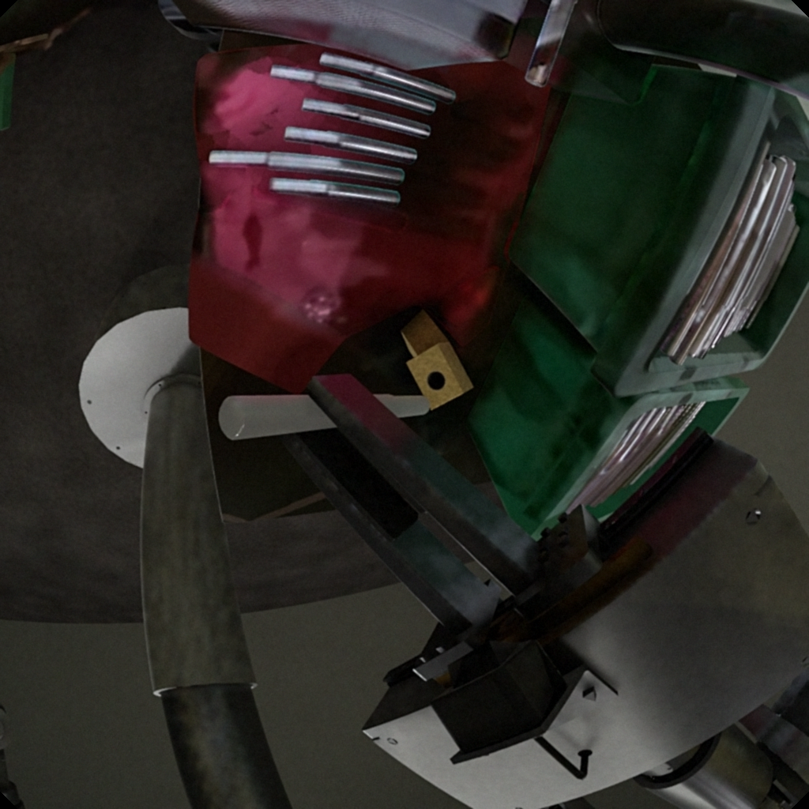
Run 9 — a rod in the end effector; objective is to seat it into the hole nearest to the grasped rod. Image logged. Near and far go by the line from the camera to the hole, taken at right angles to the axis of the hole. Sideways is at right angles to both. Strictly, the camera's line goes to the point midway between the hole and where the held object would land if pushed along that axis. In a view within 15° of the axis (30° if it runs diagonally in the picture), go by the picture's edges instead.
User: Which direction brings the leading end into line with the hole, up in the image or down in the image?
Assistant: Up

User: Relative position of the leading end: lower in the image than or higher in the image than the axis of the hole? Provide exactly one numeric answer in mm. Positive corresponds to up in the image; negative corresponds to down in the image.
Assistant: -9

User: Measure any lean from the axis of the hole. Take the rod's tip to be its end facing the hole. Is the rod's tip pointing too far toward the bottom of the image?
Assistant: Yes

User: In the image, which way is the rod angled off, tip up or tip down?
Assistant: Tip down
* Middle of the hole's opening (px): (436, 380)
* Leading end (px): (422, 405)
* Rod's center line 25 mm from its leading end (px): (400, 406)
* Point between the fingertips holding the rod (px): (314, 403)
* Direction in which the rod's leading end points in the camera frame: [0.44, -0.03, 0.90]
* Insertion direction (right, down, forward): [0.42, -0.19, 0.89]
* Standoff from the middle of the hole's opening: 26 mm
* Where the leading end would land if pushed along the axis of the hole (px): (438, 396)
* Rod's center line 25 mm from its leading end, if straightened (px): (401, 415)
